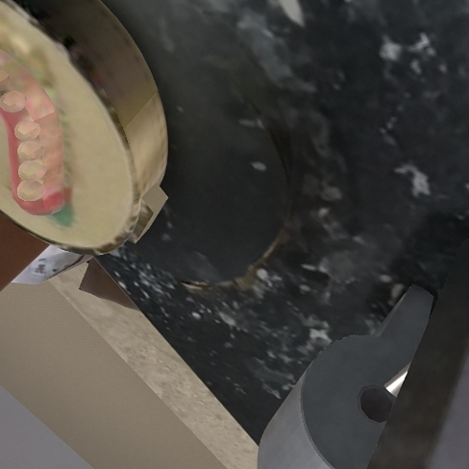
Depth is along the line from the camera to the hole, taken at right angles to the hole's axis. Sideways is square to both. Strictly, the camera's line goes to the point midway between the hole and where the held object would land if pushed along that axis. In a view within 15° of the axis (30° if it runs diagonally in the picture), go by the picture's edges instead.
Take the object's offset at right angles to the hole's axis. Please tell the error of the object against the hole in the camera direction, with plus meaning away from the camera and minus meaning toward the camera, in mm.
-8.9 mm
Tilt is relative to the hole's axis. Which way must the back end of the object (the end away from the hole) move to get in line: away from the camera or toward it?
Toward it
